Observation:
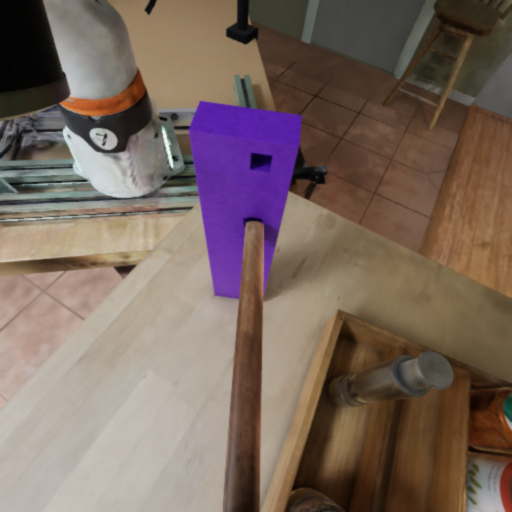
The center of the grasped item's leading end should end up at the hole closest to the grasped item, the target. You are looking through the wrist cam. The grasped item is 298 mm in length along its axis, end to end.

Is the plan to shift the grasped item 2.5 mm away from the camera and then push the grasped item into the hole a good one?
Not yet. Swing the grasped item's rear end 5° left, pivoting on its leading end. Then make that move, and push it straight in.
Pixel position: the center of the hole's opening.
(254, 224)
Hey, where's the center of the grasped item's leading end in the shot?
(254, 226)
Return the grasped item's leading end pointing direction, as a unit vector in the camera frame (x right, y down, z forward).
[0.04, -0.86, 0.51]
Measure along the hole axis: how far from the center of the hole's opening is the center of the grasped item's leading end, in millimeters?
3.1 mm
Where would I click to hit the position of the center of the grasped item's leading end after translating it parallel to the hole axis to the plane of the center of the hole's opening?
(254, 222)
